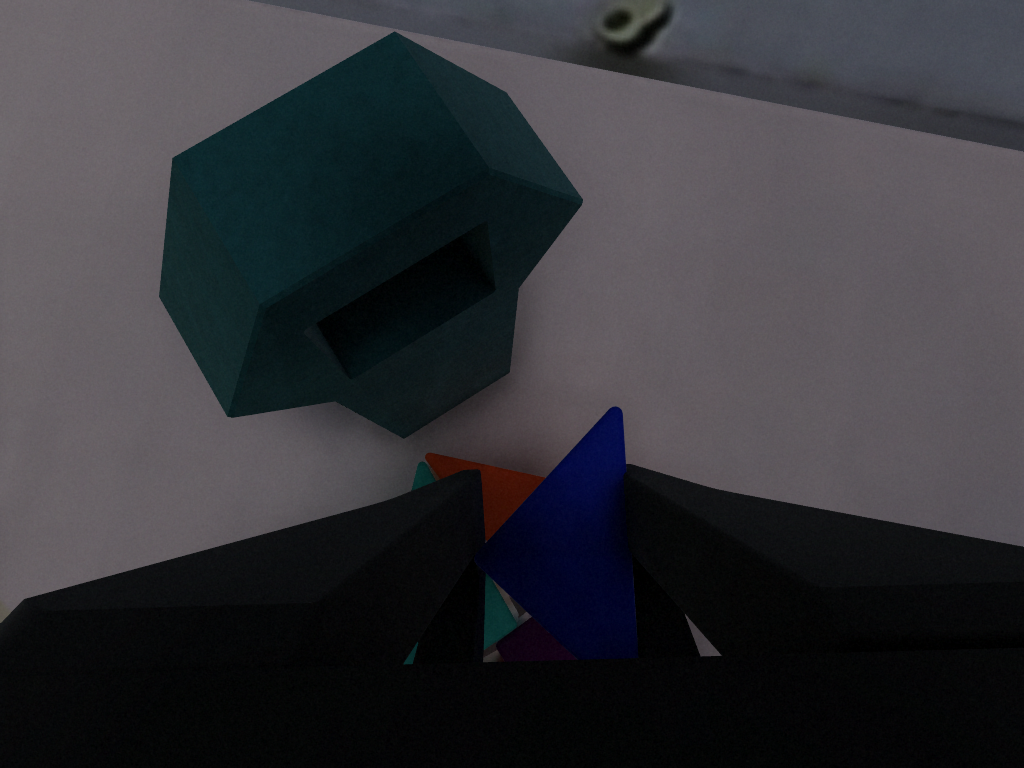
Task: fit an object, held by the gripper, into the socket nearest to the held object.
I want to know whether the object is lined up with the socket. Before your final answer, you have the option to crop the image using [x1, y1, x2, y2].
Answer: [190, 80, 750, 640]
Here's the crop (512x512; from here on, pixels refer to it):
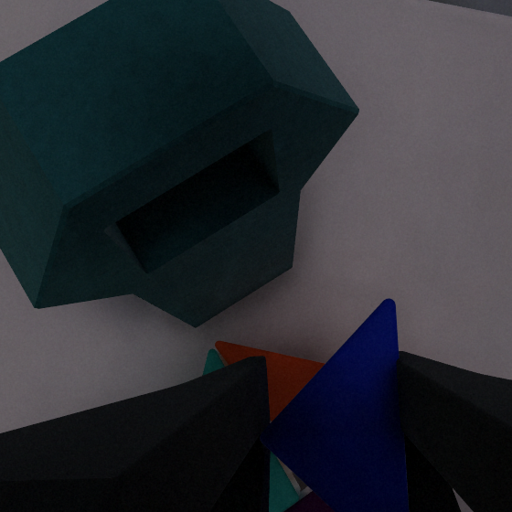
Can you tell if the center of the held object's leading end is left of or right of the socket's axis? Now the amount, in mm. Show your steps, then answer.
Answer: Leading end at [323, 375], socket at [202, 209]
Gap along the axis ≈ 33.6 mm
Pushed straight in, it lands at [214, 206]
Its miss has a component of 11.5 px right
Scale that way ≈ 6.01 px/mm
Offset = 11.5 / 6.01 = 1.9 mm
=> 1.9 mm right
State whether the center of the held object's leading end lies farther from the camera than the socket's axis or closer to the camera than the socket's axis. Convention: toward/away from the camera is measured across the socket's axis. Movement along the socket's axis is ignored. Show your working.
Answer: Leading end at [323, 375], socket at [202, 209]
Gap along the axis ≈ 33.6 mm
Pushed straight in, it lands at [214, 206]
Its miss has a component of 3.8 px farther from the camera
Scale that way ≈ 1.98 px/mm
Offset = 3.8 / 1.98 = 1.9 mm
=> farther
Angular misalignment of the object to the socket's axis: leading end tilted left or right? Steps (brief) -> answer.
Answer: Leading end at [323, 375]
10 mm back along its center line: [371, 419]
If it were straight, that would be at [358, 429]
The difference has a component of 15.9 px right
At about 6.39 px/mm, that's 15.9 / 6.39 = 2.5 mm
Its back end leans asin(2.5 / 10) = 14° that way, so its leading end points left
=> left
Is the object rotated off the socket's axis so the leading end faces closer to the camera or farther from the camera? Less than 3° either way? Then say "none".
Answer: none
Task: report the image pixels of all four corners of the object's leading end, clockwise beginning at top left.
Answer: [388, 294], [375, 328], [271, 441], [256, 437]
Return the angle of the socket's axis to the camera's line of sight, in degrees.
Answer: 71
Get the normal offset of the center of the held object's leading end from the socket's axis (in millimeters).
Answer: 2.7
